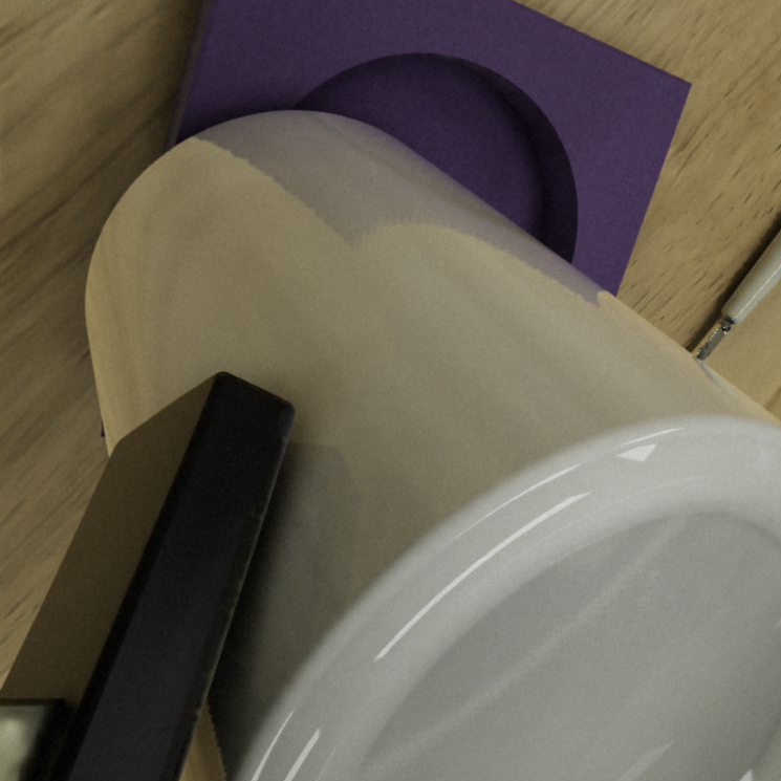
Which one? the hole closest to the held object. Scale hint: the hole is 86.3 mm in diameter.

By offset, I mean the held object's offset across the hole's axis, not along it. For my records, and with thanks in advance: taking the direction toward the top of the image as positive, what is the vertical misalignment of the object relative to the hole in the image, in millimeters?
-9.8 mm
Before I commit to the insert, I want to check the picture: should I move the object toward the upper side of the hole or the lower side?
Move it toward the upper side in the picture.
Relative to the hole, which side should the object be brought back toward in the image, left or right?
Right
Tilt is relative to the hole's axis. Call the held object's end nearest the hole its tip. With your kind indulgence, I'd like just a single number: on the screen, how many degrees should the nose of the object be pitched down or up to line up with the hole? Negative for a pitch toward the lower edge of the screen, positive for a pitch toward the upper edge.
-2°
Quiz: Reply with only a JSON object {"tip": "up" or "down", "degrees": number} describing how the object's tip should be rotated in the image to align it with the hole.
{"tip": "down", "degrees": 2}
